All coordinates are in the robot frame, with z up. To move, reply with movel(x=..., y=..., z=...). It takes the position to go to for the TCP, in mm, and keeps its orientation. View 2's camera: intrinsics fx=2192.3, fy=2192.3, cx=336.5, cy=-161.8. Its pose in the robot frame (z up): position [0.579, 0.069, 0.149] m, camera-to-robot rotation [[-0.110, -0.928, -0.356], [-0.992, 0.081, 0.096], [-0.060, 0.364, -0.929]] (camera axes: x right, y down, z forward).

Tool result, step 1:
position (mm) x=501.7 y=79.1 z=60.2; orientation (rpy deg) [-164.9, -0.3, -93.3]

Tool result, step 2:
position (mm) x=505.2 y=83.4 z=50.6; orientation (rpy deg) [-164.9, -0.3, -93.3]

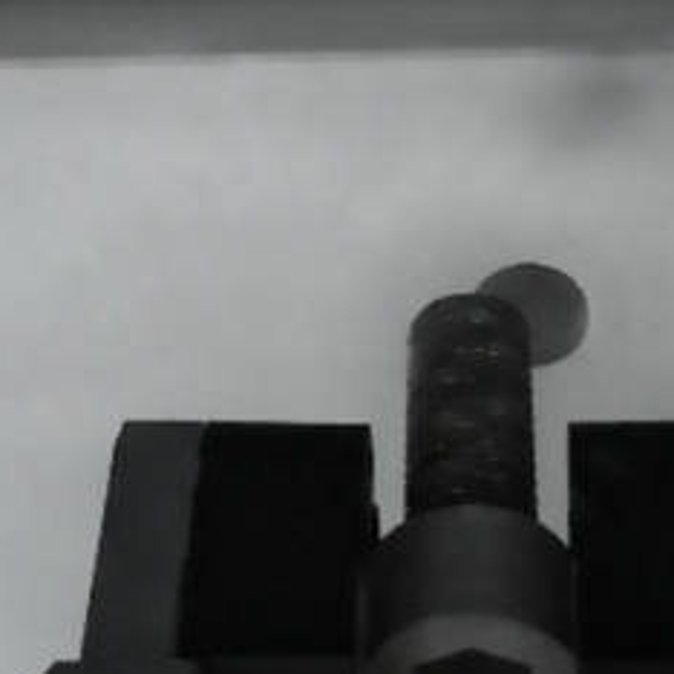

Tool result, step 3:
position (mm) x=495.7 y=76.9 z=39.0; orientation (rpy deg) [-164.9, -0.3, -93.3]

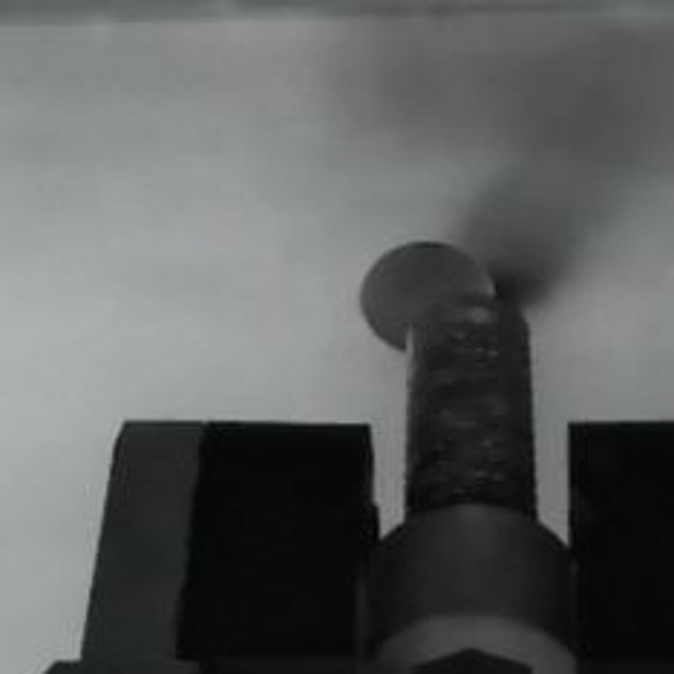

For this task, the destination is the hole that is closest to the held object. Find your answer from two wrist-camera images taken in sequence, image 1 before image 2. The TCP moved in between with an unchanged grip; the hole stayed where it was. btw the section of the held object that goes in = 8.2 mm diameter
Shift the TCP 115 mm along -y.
movel(x=495.7, y=-38.1, z=39.0)
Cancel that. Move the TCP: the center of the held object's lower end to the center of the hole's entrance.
movel(x=495.9, y=79.7, z=35.1)
